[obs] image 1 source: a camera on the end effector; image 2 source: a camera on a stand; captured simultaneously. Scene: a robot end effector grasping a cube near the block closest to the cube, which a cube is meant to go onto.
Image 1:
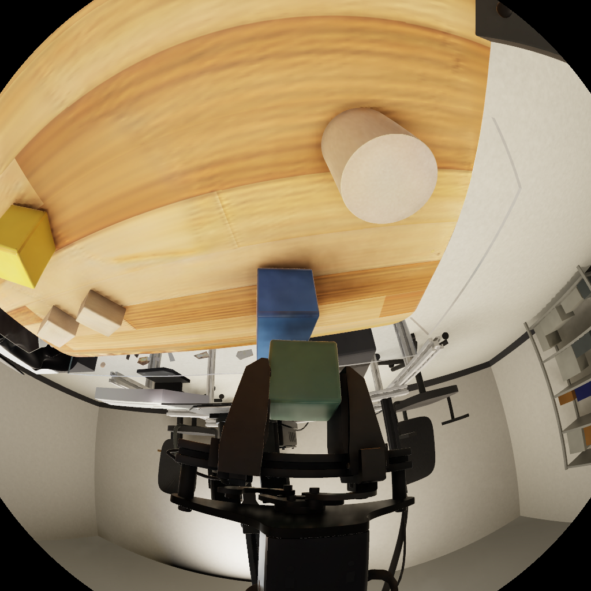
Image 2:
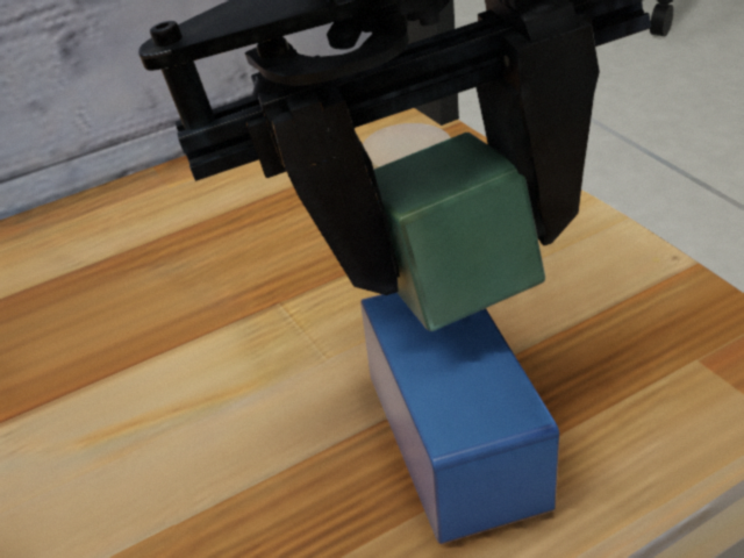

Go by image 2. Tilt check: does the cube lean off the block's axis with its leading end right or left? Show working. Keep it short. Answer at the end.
Leading end at (463,282)
30 mm back along its center line: (435,171)
If it were straight, that would be at (458,175)
The difference has a component of 22.6 px left
At about 4.53 px/mm, that's 22.6 / 4.53 = 5.0 mm
Its tail end leans asin(5.0 / 30) = 10° that way, so its leading end points right
Final answer: right
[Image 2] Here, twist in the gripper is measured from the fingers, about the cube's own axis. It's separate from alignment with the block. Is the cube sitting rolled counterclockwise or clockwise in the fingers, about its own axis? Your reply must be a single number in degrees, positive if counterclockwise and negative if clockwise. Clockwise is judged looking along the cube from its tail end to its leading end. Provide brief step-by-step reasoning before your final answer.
Across its leading end, its midline runs from (406,307) to (519,258)
Square in the fingers, that would run from (403,303) to (522,261)
So it's rolled about 7° counterclockwise
Final answer: 7
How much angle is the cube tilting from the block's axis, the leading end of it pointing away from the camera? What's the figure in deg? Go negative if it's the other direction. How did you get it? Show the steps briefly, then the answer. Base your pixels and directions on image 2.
If it were straight, the cube would be seen about 52° from end-on
It's seen about 58° from end-on
Its tail end leans 58 - 52 = 6° away from the camera, so its leading end points towards the camera
Final answer: -6
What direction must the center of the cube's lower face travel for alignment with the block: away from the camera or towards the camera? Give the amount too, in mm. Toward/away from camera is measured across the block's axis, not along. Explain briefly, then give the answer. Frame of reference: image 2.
Image 2: leading end at (463,282), block at (450,356)
Image 1: leading end at (301,355), block at (282,343)
Let g be the gap along the axis, d the offset away from image 2's camera, and s the offset to the right in image 2
s ≈ 4.1 mm
In image 2 it looks 17.5 mm out along the axis: 0.74 g + 0.68 d - 0.01 s = 17.5
In image 1 it looks 6.7 mm out along the axis: 0.91 g - 0.38 d + 0.17 s = 6.7
Solving: g = 11.9 mm, d = 12.8 mm
Final answer: towards, 12.8 mm
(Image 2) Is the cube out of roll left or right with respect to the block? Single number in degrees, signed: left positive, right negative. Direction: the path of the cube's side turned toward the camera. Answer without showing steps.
-6
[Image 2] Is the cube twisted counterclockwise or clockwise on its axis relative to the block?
counterclockwise
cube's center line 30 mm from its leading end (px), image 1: (301,413)
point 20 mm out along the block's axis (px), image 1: (285,378)
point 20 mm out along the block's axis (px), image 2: (446,290)
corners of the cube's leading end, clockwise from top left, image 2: (385,281), (492,235), (549,283), (429,336)
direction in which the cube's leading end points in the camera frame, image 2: [0.26, 0.82, 0.51]
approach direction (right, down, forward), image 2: [0.10, 0.79, 0.61]
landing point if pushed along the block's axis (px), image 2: (465,320)
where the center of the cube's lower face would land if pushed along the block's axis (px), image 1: (299,334)
